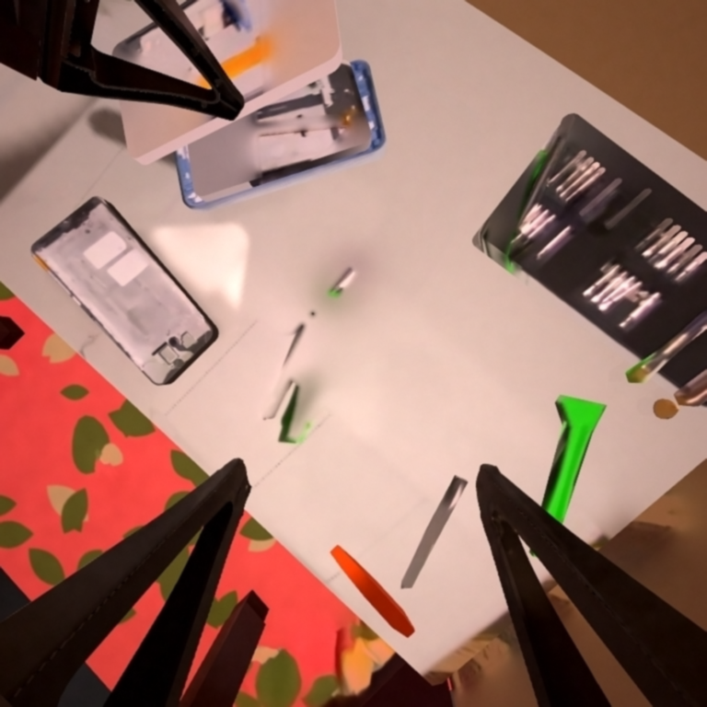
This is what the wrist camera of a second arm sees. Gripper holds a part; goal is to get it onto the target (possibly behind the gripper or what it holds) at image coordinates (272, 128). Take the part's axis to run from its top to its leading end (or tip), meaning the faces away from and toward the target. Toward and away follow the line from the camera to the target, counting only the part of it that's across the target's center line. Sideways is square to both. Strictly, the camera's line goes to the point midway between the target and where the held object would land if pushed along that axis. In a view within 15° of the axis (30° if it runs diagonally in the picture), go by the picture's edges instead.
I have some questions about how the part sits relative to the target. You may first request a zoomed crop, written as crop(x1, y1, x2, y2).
crop(40, 0, 480, 440)
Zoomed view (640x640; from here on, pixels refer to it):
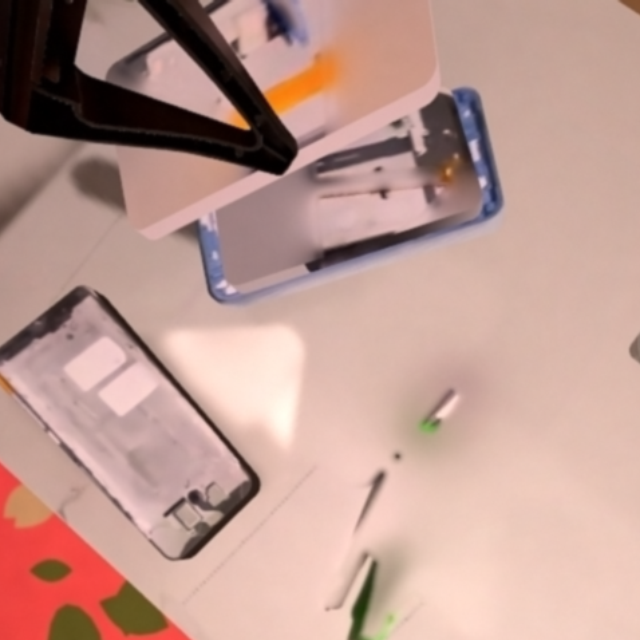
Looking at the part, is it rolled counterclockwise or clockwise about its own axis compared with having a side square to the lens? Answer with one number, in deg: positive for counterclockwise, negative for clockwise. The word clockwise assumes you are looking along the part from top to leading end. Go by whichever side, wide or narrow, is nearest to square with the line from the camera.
-18
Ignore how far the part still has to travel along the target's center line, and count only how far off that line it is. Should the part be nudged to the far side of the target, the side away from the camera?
No
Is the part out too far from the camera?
Yes
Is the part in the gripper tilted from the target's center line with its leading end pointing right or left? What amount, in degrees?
8° right
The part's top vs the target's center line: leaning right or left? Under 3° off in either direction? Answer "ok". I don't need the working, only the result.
left
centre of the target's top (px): (338, 186)
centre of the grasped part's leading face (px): (268, 89)
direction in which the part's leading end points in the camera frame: [0.21, 0.01, 0.98]
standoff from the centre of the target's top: 41.7 mm
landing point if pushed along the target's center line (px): (314, 183)
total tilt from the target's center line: 8°
